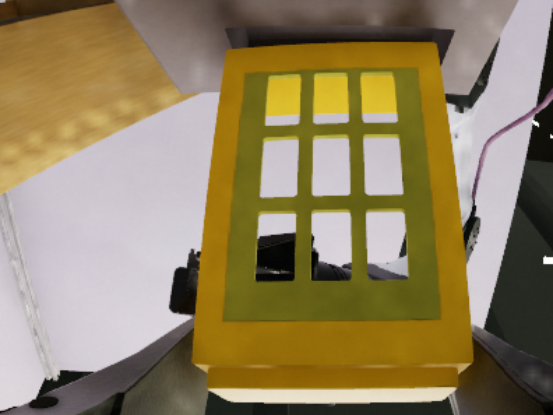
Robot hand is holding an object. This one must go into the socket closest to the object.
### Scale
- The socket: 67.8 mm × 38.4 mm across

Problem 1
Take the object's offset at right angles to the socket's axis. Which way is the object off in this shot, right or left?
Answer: It's off to the left.
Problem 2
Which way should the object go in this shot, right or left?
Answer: It should go right.
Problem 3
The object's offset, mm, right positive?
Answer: -2.1 mm
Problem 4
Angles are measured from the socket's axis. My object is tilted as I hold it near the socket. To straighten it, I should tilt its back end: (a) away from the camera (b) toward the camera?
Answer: a
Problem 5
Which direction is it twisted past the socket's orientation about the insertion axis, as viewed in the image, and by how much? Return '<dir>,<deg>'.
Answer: counterclockwise,2
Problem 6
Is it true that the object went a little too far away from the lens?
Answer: Yes
